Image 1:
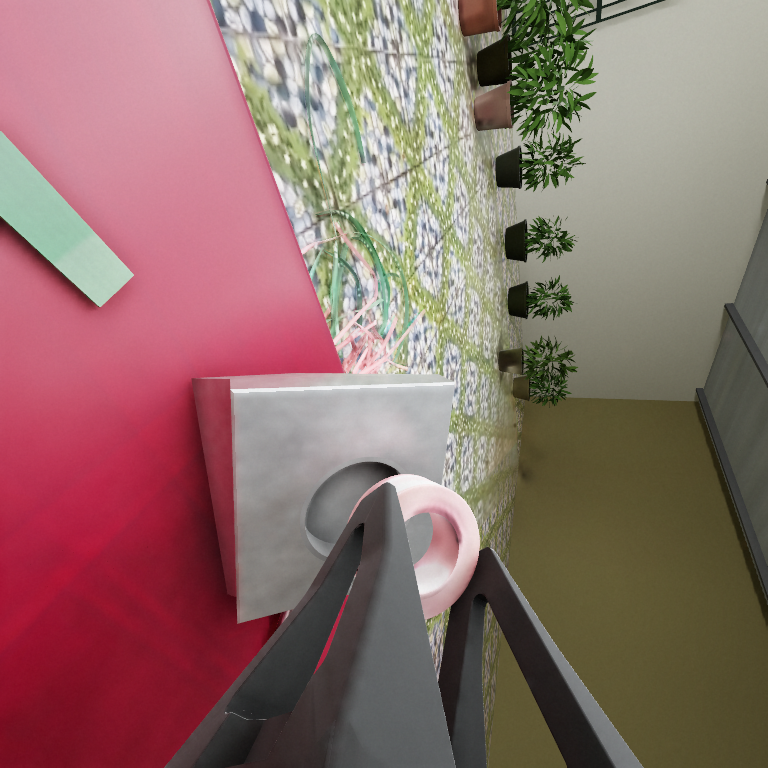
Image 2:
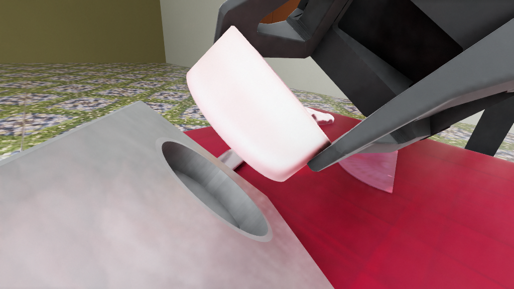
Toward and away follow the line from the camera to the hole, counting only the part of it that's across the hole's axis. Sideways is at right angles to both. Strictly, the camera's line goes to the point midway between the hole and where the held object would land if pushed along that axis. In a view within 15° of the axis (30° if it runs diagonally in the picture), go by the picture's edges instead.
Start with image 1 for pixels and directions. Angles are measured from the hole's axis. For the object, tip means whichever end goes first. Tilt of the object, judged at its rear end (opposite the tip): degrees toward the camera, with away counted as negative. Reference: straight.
15°
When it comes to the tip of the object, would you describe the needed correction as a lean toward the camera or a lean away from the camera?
Toward
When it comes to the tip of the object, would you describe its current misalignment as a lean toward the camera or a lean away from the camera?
Away
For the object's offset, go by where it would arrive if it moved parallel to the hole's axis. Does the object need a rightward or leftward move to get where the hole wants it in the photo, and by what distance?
Leftward, 9 mm
